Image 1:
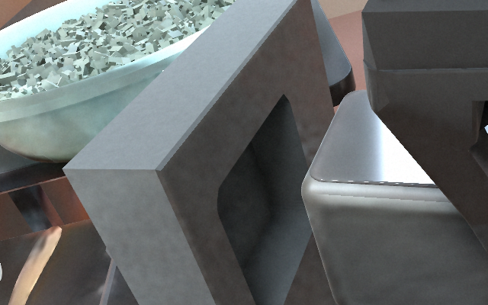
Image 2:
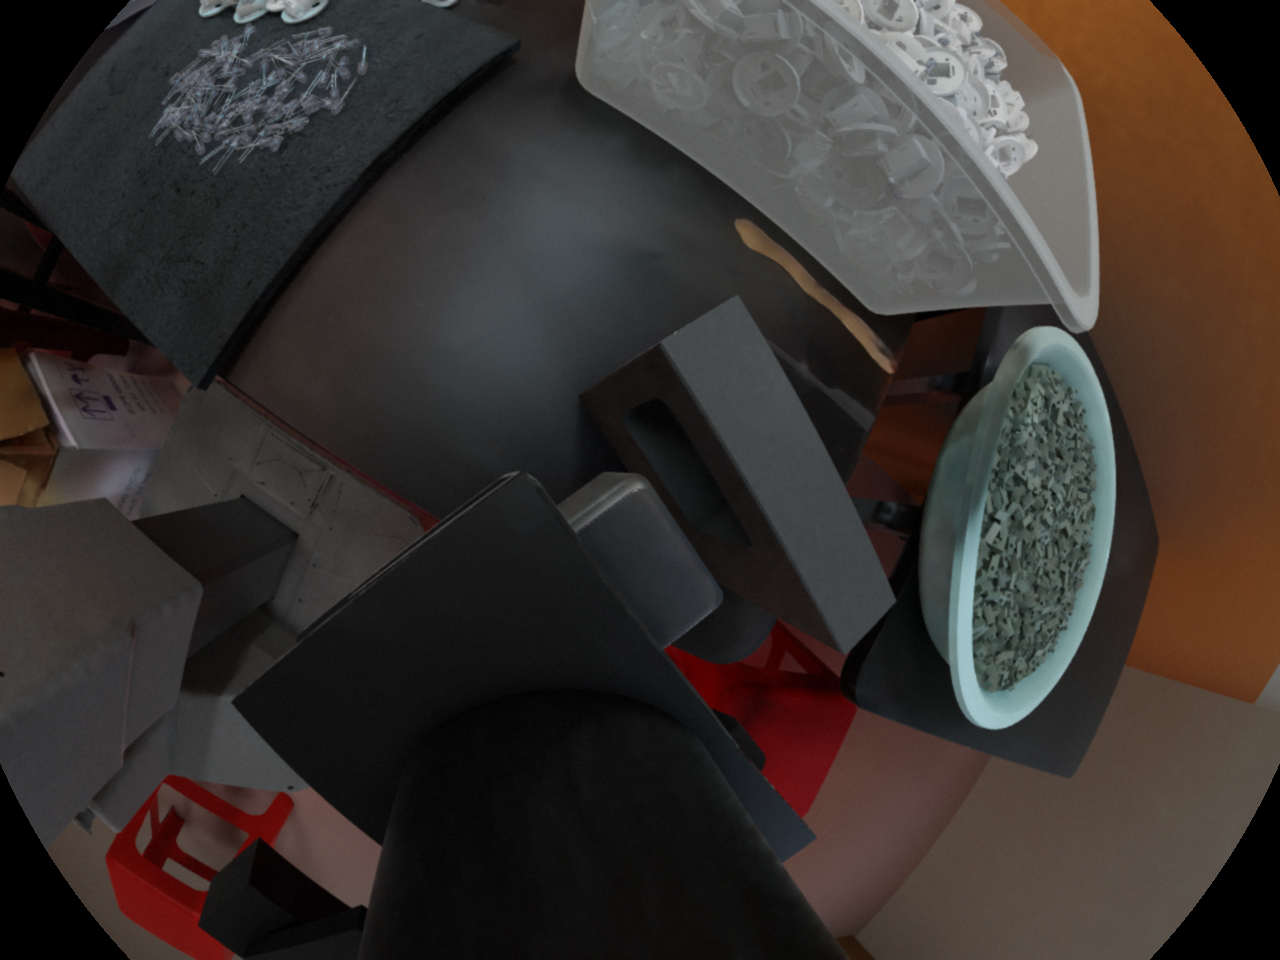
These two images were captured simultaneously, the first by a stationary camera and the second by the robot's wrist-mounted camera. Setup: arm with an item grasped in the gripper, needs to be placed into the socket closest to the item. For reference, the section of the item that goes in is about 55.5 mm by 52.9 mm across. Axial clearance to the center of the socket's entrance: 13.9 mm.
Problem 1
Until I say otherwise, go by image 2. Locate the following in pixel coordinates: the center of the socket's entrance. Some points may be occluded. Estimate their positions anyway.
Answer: [680, 474]
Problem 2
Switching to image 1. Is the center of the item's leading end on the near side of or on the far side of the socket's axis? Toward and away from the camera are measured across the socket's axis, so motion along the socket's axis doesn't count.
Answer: Far side
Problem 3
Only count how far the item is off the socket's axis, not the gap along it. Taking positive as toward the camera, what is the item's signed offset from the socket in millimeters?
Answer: -15.5 mm
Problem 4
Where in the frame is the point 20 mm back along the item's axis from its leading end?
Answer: [402, 197]
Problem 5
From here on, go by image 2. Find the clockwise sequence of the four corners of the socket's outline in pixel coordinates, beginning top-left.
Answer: [615, 411], [662, 396], [761, 554], [692, 527]
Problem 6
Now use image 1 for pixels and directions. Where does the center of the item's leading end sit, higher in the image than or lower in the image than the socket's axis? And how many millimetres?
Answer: 4.2 mm higher
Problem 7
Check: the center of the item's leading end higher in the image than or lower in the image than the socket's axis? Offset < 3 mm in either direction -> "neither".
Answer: Higher
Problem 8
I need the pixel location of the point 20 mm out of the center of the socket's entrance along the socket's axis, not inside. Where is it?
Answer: [341, 209]
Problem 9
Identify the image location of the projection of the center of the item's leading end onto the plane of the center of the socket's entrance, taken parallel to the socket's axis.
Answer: [296, 194]
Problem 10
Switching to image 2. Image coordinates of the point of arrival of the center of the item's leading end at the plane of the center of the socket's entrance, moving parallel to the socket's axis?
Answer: [694, 506]
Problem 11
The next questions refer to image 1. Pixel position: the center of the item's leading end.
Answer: [337, 195]
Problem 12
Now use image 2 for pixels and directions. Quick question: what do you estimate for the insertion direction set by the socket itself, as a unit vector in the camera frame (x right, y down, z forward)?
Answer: [0.79, -0.59, 0.20]
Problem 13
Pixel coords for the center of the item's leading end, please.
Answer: [664, 529]
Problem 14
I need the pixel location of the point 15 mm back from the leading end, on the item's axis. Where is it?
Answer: [631, 555]
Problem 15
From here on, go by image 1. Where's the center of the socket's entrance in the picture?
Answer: [277, 206]
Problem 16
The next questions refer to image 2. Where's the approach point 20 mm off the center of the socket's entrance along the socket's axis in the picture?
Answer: [634, 510]
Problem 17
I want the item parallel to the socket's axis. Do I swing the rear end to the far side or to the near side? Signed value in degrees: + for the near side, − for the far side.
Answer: 0
